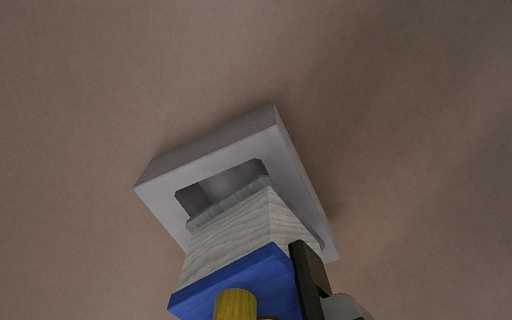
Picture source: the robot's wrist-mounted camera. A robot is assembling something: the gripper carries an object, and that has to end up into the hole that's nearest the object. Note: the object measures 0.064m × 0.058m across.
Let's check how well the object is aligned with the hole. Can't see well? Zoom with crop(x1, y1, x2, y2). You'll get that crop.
crop(110, 30, 400, 320)
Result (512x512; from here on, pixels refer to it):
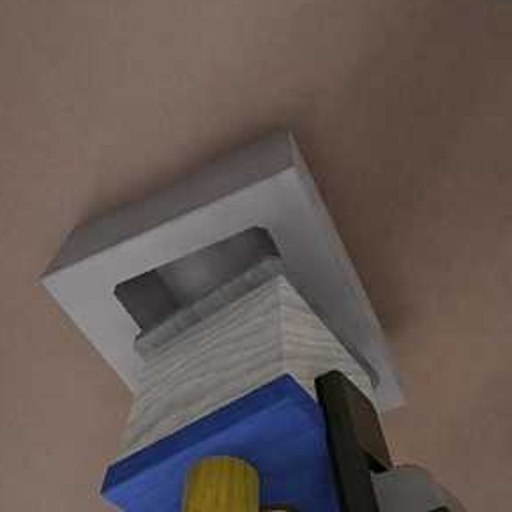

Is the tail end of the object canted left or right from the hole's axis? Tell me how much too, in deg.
0°

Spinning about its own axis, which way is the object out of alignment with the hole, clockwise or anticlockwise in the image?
It's out anticlockwise.
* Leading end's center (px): (259, 358)
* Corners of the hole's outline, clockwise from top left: (108, 287), (263, 222), (337, 360), (200, 407)
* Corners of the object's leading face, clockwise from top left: (129, 338), (274, 248), (382, 378), (247, 444)
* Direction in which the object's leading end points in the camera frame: [0.01, -0.48, 0.87]
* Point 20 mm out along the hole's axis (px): (224, 364)
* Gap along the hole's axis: 16.2 mm
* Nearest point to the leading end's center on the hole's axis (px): (225, 356)
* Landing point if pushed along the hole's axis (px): (259, 327)
